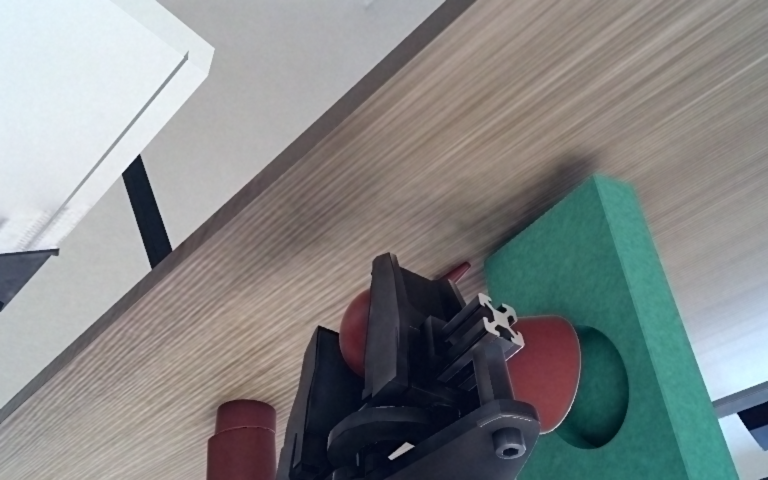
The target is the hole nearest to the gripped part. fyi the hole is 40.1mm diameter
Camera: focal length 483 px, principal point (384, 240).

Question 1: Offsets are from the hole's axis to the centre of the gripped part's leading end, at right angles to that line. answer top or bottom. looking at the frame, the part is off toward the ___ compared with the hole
top

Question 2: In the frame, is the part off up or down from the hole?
up

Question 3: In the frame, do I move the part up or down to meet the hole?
down

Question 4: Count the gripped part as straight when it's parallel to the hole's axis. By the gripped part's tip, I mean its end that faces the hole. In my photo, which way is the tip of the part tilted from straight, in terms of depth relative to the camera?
Toward the camera

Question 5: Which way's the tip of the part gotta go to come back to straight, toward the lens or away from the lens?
Away

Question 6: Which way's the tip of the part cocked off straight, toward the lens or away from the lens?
Toward

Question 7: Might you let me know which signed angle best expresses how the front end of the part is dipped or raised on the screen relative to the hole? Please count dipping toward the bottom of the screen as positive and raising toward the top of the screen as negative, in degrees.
+9°
